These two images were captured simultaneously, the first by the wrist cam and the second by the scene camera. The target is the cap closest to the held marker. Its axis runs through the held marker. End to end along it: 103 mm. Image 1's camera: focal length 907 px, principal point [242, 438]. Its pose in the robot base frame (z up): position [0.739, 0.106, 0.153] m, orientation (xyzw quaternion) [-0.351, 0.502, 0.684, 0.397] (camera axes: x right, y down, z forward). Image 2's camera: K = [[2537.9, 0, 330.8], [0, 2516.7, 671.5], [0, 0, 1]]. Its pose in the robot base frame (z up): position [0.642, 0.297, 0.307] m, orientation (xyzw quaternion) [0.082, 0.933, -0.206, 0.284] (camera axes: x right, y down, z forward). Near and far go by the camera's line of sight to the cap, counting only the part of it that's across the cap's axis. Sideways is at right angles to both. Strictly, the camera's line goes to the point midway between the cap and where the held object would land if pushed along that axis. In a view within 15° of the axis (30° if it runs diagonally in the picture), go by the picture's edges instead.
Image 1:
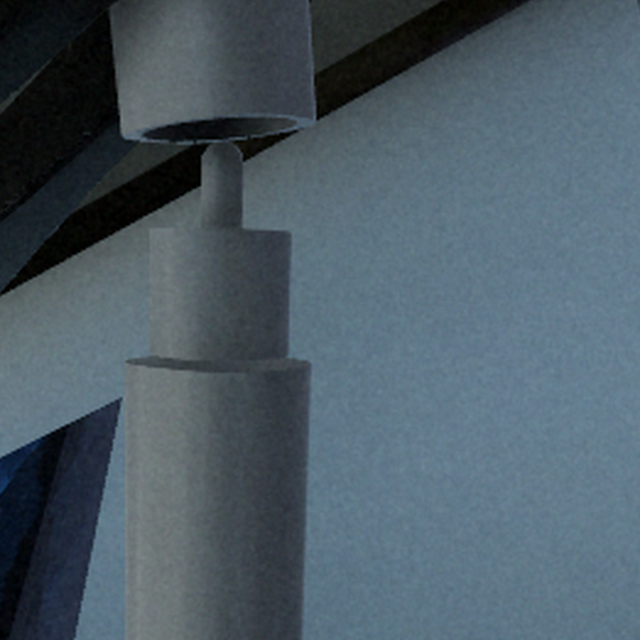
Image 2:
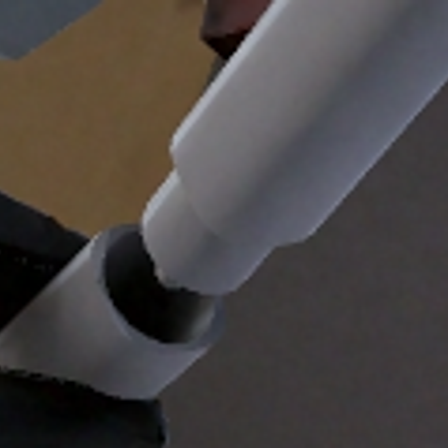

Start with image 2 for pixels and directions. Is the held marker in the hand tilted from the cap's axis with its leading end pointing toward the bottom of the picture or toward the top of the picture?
down
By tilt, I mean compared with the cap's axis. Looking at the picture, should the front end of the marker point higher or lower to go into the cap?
higher
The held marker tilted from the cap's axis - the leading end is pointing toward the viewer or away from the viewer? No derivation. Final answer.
away
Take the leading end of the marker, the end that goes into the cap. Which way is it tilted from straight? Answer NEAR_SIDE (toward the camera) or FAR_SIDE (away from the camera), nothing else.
FAR_SIDE
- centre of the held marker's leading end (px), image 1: [222, 140]
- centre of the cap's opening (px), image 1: [219, 129]
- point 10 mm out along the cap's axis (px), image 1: [231, 272]
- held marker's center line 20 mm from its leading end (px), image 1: [218, 419]
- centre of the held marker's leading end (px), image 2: [166, 280]
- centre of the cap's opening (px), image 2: [159, 287]
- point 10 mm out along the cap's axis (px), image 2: [219, 231]
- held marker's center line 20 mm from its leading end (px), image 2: [271, 151]
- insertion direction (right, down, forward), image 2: [-0.55, 0.35, 0.76]
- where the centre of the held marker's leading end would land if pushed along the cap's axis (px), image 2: [161, 284]
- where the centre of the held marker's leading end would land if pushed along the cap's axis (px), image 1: [221, 128]
